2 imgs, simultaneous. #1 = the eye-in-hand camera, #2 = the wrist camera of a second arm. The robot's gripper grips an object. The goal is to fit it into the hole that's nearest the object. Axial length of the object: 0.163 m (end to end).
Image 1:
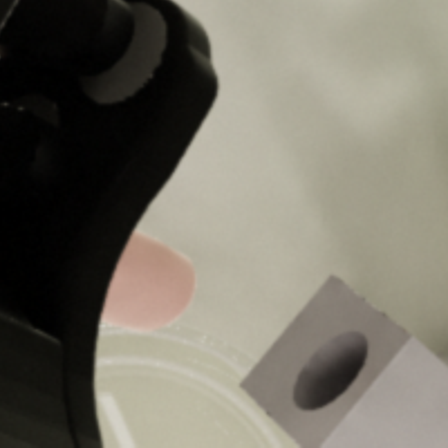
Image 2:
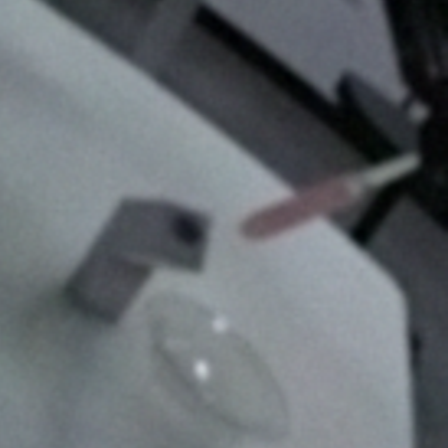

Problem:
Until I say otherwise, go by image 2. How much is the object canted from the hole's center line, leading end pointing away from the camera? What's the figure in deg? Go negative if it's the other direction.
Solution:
-12
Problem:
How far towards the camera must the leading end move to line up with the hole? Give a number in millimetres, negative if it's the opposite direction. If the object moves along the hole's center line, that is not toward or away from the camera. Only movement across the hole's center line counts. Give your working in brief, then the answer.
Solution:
Image 2: leading end at [244, 233], hole at [187, 230]
Image 1: leading end at [177, 300], hole at [330, 370]
Let g be the gap along the axis, d the offset away from image 2's camera, and s the offset downward in image 2
s ≈ -0.8 mm
In image 2 it looks 25.4 mm out along the axis: 0.55 g + 0.83 d = 25.4
In image 1 it looks 24.8 mm out along the axis: 0.74 g - 0.12 d + 0.66 s = 24.8
Solving: g = 35.4 mm, d = 7.2 mm
Answer: 7.2
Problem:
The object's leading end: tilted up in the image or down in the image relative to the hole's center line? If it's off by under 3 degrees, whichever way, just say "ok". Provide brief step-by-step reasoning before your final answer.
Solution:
Leading end at [244, 233]
50 mm back along its center line: [329, 198]
If it were straight, that would be at [315, 240]
The difference has a component of 43.3 px up in the image
At about 2.74 px/mm, that's 43.3 / 2.74 = 15.8 mm
Its tail end leans asin(15.8 / 50) = 18° that way, so its leading end points down in the image
Answer: Down
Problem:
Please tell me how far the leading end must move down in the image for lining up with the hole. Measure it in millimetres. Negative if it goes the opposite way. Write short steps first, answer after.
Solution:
Leading end at [244, 233], hole at [187, 230]
Gap along the axis ≈ 35.4 mm
Pushed straight in, it lands at [199, 229]
Its miss has a component of 1.9 px up in the image
Scale that way ≈ 2.37 px/mm
Offset = 1.9 / 2.37 = 0.8 mm
Answer: 0.8
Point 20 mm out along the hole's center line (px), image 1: [258, 311]
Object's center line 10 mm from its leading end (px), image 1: [143, 285]
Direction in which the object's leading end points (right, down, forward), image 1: [0.57, 0.36, 0.74]
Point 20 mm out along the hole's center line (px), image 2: [211, 232]
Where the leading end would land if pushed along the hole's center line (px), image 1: [311, 407]
